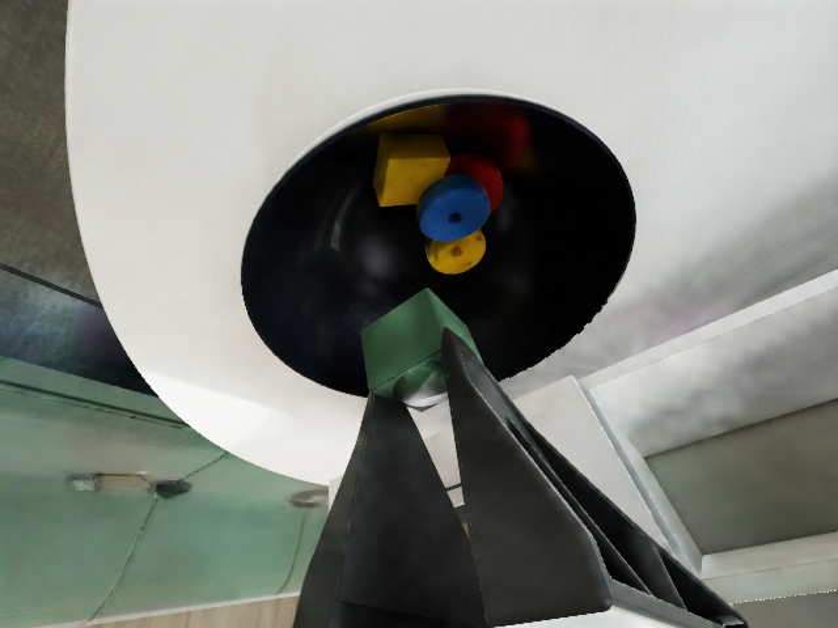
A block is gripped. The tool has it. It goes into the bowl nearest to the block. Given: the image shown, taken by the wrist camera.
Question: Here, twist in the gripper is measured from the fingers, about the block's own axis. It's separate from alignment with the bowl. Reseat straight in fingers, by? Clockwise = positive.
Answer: -10°
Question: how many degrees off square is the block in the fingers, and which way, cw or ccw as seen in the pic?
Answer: 10° cw
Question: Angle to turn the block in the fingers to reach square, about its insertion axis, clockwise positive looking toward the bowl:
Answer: -10°
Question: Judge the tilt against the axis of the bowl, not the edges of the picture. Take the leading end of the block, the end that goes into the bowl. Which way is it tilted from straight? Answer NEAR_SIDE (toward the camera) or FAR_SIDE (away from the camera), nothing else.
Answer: NEAR_SIDE
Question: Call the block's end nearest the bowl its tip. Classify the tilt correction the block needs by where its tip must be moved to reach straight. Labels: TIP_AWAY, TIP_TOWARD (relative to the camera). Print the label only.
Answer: TIP_AWAY
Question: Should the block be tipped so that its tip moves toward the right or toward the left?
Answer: Its tip should move toward the right.
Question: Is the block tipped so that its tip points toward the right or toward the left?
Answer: Its tip points toward the left.
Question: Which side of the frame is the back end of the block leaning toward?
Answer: Right
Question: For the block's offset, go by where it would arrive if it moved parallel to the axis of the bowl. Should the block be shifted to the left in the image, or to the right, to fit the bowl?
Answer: It should be shifted to the right.
